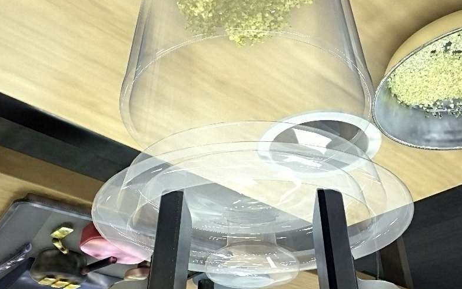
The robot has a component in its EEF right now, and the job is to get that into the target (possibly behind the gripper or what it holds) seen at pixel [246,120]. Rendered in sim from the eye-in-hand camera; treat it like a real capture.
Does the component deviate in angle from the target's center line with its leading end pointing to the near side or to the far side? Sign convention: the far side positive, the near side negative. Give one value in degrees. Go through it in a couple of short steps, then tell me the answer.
Leading end at (250, 183)
20 mm back along its center line: (251, 247)
If it were straight, that would be at (251, 246)
The difference has a component of 1.2 px to the far side
At about 1.29 px/mm, that's 1.2 / 1.29 = 0.9 mm
Its back end leans asin(0.9 / 20) = 3° that way, so its leading end points to the near side
Answer: -3

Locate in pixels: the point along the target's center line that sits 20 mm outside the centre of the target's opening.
(247, 171)

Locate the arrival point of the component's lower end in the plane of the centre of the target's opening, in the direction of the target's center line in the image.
(248, 118)

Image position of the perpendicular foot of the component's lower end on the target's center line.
(247, 185)
